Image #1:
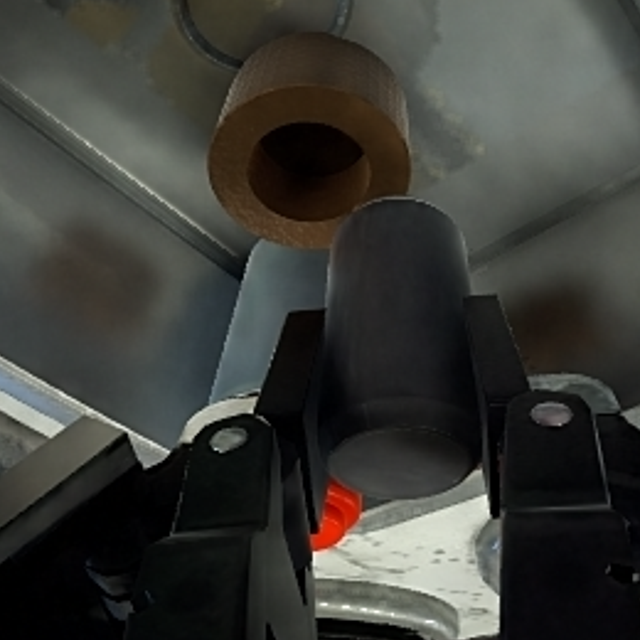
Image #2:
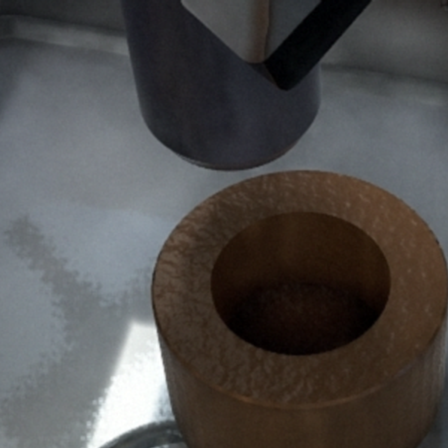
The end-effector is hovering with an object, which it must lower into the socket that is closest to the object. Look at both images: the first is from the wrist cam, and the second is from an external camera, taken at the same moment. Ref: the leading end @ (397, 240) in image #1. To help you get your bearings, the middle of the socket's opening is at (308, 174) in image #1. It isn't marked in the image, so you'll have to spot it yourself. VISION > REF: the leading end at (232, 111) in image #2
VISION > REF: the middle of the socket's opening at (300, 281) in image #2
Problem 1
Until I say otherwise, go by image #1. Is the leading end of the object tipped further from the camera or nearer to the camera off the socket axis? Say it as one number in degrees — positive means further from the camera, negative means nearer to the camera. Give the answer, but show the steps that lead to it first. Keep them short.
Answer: Leading end at (397, 240)
50 mm back along its center line: (400, 443)
If it were straight, that would be at (405, 447)
The difference has a component of 4.0 px nearer to the camera
At about 3.28 px/mm, that's 4.0 / 3.28 = 1.2 mm
Its rear end leans asin(1.2 / 50) = 1° that way, so its leading end points further from the camera
Answer: 1
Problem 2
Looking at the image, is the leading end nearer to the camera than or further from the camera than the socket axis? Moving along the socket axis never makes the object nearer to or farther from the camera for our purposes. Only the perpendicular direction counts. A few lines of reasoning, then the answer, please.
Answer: Image #1: leading end at (397, 240), socket at (308, 174)
Image #2: leading end at (232, 111), socket at (300, 281)
Let g be the gap along the axis, d the offset away from image #1's camera, and s the offset to the right in image #1
s ≈ 20.2 mm
In image #1 it looks 11.4 mm out along the axis: 0.58 g + 0.81 d - 0.09 s = 11.4
In image #2 it looks -8.9 mm across the axis (right is positive): 0.86 d - 0.52 s = -8.9
Solving: g = 20.2 mm, d = 1.9 mm
Answer: Further
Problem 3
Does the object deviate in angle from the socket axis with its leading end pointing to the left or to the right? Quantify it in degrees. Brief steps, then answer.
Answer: Leading end at (397, 240)
50 mm back along its center line: (400, 443)
If it were straight, that would be at (405, 447)
The difference has a component of 5.9 px to the left
At about 6.23 px/mm, that's 5.9 / 6.23 = 0.9 mm
Its rear end leans asin(0.9 / 50) = 1° that way, so its leading end points to the right
Answer: Right, 1°
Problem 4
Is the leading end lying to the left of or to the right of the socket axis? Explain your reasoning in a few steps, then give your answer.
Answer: Leading end at (397, 240), socket at (308, 174)
Gap along the axis ≈ 20.2 mm
Pushed straight in, it lands at (395, 184)
Its miss has a component of 87.8 px to the right
Scale that way ≈ 4.34 px/mm
Offset = 87.8 / 4.34 = 20.2 mm
Answer: Right
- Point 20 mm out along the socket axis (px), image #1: (301, 230)
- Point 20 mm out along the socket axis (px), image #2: (295, 200)
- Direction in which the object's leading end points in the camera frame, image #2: [-0.02, 0.54, 0.84]
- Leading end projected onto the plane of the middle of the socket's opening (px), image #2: (241, 195)
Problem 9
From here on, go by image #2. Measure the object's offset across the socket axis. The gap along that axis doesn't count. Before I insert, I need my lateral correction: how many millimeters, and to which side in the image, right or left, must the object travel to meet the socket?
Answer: 8.4 mm, right
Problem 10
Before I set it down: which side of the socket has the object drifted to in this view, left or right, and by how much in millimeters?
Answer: Left, 8.4 millimeters
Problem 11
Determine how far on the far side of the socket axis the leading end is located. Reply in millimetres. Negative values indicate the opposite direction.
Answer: 18.5
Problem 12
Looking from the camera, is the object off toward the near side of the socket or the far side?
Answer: Far side
